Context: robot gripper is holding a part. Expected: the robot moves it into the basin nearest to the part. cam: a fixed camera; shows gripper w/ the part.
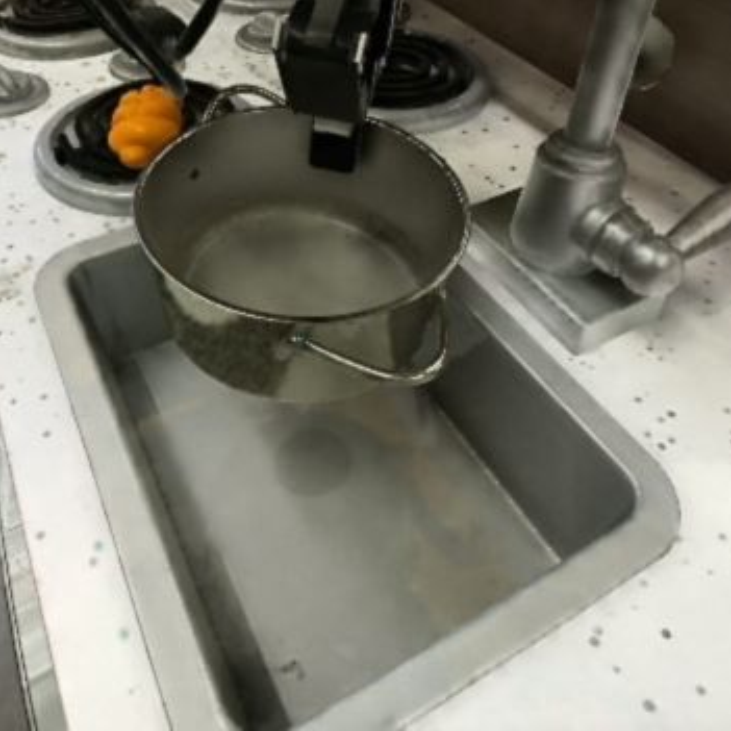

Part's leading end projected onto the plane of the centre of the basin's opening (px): [298, 312]

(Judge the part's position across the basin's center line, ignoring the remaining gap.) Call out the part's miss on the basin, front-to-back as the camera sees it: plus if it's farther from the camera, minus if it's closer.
+31.5 mm

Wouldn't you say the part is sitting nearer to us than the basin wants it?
No
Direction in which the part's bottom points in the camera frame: [-0.07, 0.74, 0.67]

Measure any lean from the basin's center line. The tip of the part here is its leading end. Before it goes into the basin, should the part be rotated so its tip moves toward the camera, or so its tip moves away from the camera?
It should be rotated so its tip moves toward the camera.
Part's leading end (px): [298, 301]
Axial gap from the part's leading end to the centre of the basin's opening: 7.0 mm
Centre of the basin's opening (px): [311, 366]

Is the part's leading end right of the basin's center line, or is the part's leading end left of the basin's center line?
Left

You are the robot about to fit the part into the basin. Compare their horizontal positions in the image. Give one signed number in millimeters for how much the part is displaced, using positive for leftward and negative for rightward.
+4.8 mm
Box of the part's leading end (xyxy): [179, 224, 414, 398]
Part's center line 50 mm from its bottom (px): [303, 217]
